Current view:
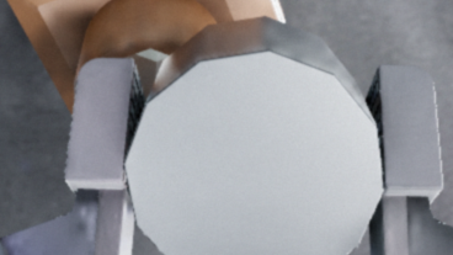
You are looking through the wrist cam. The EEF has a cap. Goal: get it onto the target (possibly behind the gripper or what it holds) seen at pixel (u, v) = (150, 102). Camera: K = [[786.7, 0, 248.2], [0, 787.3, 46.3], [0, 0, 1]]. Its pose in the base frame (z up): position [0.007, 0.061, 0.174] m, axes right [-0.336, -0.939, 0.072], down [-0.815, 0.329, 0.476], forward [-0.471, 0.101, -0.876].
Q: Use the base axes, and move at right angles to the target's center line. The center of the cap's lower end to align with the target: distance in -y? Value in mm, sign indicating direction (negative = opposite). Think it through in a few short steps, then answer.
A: Move right ≈ -16.6 mm, along [-0.34, -0.94, 0.00]
Move away from the camera ≈ -0.2 mm, along [-0.94, 0.34, 0.00]
y: -16.6 × -0.94 + -0.2 × 0.34 = 15.5 mm
Answer: -15.5
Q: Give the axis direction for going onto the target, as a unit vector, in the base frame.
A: [0.00, 0.00, -1.00]
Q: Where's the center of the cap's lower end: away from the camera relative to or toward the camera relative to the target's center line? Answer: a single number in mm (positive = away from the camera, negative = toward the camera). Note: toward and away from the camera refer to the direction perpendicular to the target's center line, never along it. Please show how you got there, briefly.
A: Leading end at (253, 122), target at (150, 102)
Gap along the axis ≈ 6.7 mm
Pushed straight on, it lands at (250, 100)
Its miss has a component of 1.3 px away from the camera
Scale that way ≈ 5.06 px/mm
Offset = 1.3 / 5.06 = 0.3 mm
Answer: 0.3
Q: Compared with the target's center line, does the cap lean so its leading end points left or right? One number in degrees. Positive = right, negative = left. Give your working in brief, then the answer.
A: Leading end at (253, 122)
20 mm back along its center line: (254, 171)
If it were straight, that would be at (264, 203)
The difference has a component of 10.2 px left
At about 7.27 px/mm, that's 10.2 / 7.27 = 1.4 mm
Its back end leans asin(1.4 / 20) = 4° that way, so its leading end points right
Answer: 4
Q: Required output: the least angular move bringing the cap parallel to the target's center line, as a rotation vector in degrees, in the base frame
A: [-1, -15, 0]
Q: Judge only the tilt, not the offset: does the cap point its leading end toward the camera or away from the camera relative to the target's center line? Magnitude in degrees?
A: 15° away
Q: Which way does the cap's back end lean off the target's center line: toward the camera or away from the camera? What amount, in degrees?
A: 15° toward
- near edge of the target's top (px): (146, 36)
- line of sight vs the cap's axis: 19°
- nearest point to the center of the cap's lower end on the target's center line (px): (149, 125)
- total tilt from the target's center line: 15°
